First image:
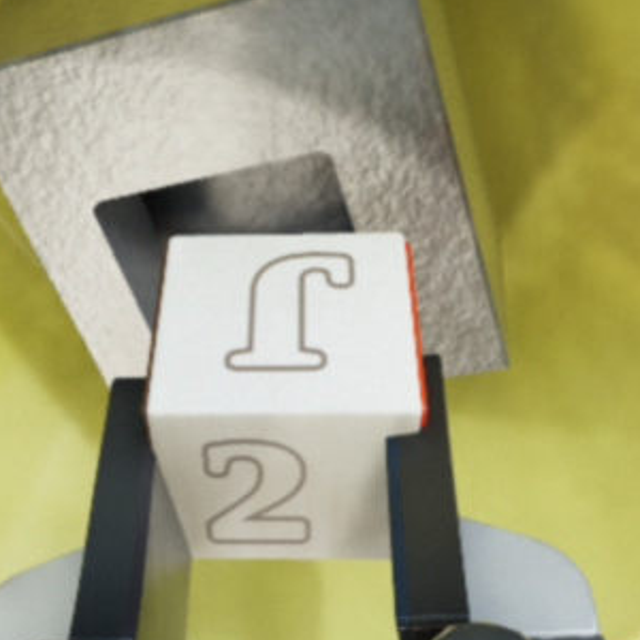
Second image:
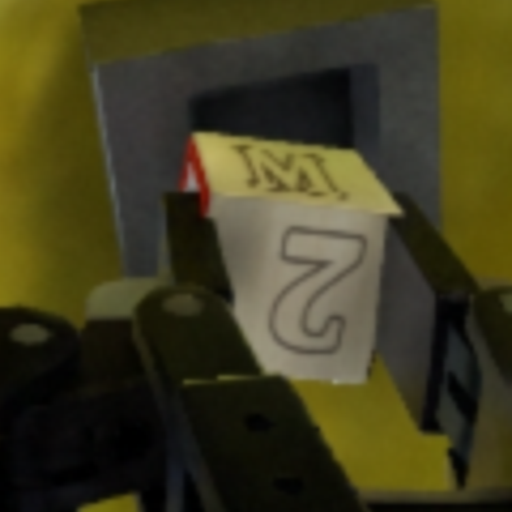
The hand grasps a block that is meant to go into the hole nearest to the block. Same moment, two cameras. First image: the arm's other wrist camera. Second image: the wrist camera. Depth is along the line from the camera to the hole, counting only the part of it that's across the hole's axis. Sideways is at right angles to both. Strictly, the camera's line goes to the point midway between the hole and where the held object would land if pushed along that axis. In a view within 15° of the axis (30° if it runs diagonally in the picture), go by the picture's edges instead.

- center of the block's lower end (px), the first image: [287, 314]
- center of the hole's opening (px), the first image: [243, 275]
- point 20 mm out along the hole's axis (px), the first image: [223, 361]
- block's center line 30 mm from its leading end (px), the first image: [284, 492]
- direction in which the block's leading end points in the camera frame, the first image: [0.05, -0.72, 0.69]
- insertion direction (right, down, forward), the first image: [0.14, -0.64, 0.76]
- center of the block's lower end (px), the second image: [260, 217]
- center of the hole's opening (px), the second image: [289, 160]
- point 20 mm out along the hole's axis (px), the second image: [317, 208]
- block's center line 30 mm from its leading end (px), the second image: [292, 287]
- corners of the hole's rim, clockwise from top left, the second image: [185, 93], [378, 60], [384, 222], [205, 255]
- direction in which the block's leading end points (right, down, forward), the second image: [-0.04, -0.28, 0.96]
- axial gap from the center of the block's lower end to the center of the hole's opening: 15 mm
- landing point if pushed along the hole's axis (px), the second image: [242, 180]
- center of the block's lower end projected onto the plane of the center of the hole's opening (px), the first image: [298, 250]

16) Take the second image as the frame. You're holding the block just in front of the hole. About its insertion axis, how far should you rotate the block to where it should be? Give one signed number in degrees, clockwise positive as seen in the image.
-16°

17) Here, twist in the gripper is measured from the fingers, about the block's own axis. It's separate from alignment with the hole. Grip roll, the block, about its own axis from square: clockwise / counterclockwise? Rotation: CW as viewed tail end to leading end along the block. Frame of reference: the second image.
clockwise

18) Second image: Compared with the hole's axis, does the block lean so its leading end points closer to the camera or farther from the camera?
farther

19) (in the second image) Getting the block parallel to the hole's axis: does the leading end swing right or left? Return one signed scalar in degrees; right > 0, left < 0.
0

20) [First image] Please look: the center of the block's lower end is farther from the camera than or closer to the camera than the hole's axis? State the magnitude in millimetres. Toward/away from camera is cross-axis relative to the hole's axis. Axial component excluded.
closer, 7 mm
